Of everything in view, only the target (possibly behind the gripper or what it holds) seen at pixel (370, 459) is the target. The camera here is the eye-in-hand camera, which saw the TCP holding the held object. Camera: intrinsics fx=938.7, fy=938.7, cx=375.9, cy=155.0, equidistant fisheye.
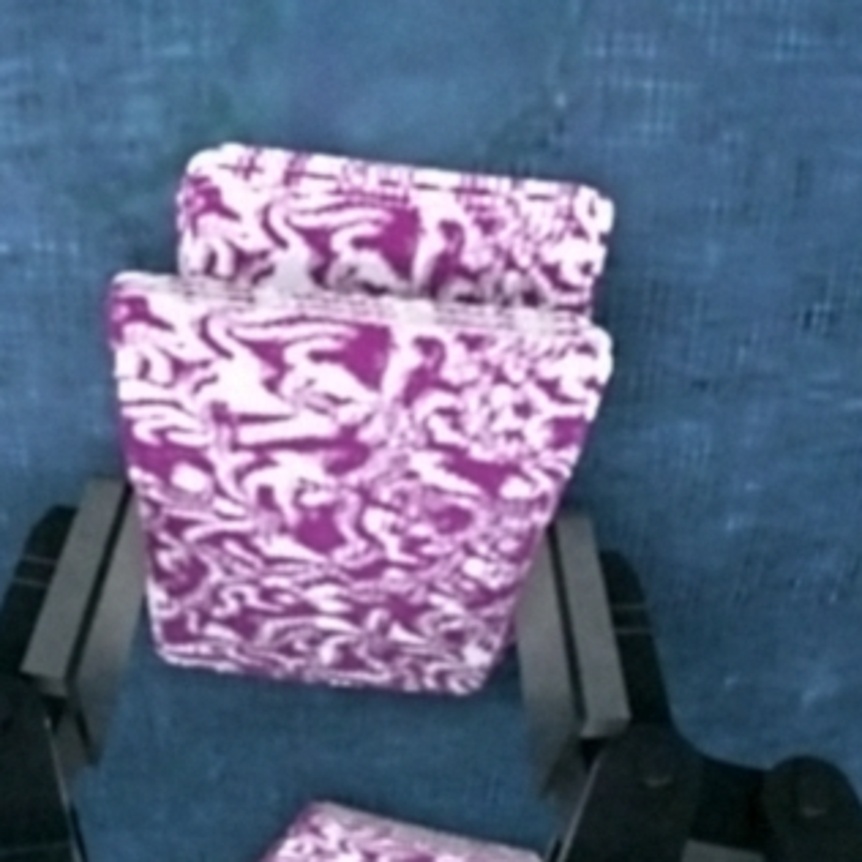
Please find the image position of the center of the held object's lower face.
x=336, y=521

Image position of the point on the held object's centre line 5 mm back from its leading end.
x=333, y=548

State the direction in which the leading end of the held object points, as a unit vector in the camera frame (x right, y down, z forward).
[0.05, -0.51, 0.86]

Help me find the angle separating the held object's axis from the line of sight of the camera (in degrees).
53 deg

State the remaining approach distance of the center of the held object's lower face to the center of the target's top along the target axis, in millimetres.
11.2 mm

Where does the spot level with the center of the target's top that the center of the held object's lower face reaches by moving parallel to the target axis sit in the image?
x=341, y=477

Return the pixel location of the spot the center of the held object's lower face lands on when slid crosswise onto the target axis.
x=367, y=502

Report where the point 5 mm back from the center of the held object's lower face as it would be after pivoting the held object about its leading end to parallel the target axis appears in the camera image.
x=333, y=542

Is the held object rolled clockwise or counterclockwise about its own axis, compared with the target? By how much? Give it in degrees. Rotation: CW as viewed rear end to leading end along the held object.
0 deg

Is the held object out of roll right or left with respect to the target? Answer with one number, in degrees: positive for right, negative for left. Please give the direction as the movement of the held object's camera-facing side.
0

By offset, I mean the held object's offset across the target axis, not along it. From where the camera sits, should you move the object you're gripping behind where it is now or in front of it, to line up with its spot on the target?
In front

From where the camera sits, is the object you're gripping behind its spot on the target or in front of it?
Behind

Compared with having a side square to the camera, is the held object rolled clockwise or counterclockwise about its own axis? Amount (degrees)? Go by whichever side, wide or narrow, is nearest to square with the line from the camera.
counterclockwise, 1 deg

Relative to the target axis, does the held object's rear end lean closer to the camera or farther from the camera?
farther

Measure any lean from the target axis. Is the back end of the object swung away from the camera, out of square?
Yes
